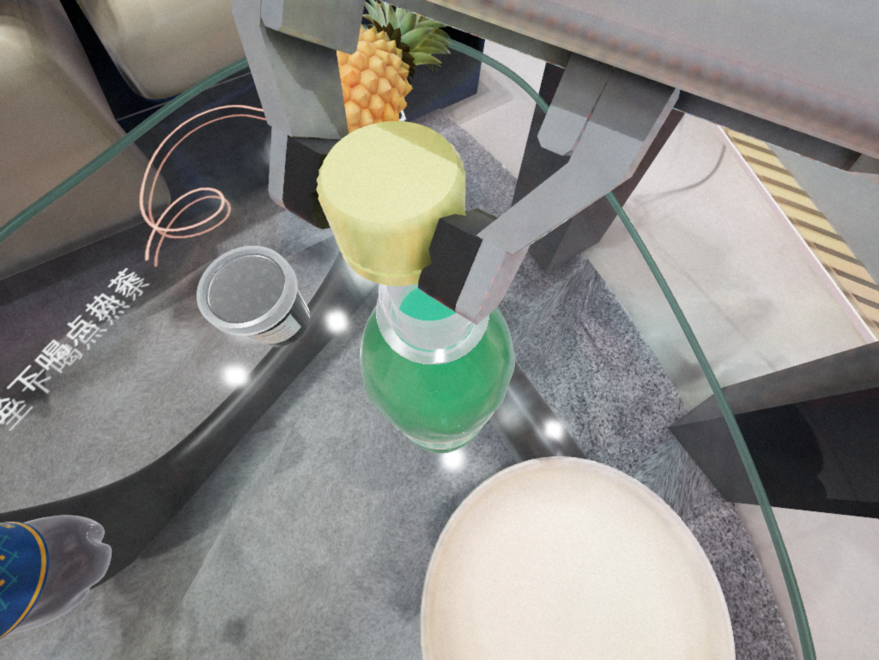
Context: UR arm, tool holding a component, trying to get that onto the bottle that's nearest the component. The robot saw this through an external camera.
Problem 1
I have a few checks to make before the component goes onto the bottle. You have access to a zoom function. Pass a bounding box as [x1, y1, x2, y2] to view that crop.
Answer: [270, 130, 540, 400]
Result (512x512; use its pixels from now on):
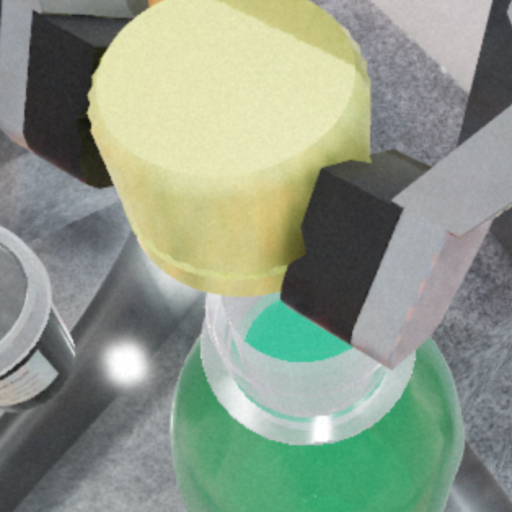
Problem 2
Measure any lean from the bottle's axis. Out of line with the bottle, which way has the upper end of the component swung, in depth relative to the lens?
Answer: Away from the lens
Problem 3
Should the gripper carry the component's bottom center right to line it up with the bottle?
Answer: Yes
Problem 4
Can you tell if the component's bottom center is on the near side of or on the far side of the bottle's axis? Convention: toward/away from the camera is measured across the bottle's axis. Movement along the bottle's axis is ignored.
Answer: Far side
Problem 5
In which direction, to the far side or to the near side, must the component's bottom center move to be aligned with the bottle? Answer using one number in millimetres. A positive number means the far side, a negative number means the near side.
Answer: -11.8
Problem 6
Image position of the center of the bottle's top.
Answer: (303, 285)
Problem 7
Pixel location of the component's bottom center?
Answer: (249, 192)
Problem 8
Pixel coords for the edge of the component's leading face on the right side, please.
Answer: (368, 175)
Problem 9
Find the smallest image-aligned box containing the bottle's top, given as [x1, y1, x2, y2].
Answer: [206, 202, 401, 377]
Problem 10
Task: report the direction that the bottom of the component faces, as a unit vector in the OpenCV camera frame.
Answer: [0.04, 0.41, 0.91]
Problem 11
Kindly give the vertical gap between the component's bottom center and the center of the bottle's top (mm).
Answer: 4.9 mm
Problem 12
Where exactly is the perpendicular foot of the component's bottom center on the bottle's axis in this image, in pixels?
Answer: (302, 266)
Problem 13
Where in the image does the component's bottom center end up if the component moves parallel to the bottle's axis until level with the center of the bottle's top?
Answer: (253, 214)
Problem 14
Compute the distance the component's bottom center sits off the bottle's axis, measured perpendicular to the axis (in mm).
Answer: 12.9 mm
